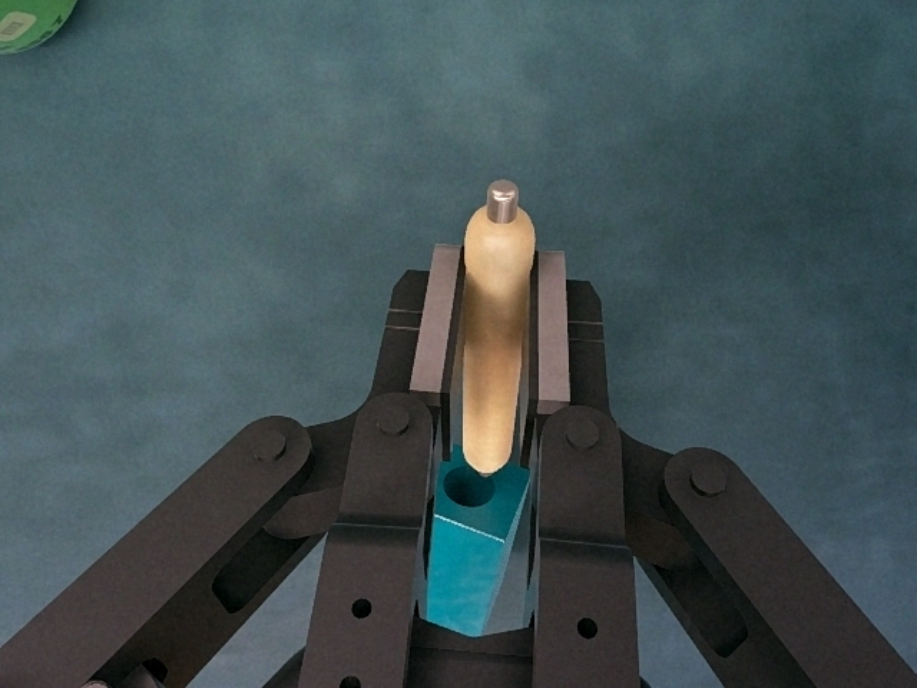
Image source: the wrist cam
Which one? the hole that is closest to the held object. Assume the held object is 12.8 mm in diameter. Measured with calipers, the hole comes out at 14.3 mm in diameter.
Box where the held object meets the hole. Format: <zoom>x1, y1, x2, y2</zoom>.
<zoom>340, 310, 600, 570</zoom>
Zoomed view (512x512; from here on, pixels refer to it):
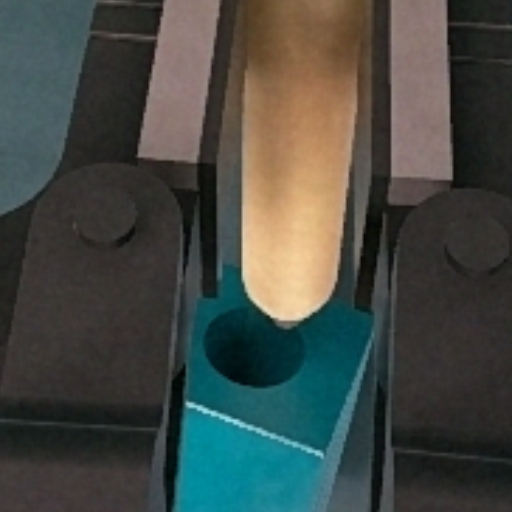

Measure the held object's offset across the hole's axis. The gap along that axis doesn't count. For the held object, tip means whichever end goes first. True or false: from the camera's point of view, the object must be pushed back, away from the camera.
False

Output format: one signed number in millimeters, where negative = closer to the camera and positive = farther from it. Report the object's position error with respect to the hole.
4.6

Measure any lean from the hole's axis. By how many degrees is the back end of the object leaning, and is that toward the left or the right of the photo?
4°, toward the left.

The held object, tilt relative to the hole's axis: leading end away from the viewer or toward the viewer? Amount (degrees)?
away, 14 deg

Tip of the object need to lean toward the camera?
Yes
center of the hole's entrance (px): (254, 346)
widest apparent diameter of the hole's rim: 103 px
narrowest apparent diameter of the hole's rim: 78 px
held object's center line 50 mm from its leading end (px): (300, 102)
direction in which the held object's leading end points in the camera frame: [0.00, 0.63, 0.78]
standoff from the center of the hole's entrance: 1.9 mm
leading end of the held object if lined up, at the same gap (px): (256, 337)
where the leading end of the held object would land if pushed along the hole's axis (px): (284, 327)
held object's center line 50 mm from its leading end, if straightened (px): (347, 34)
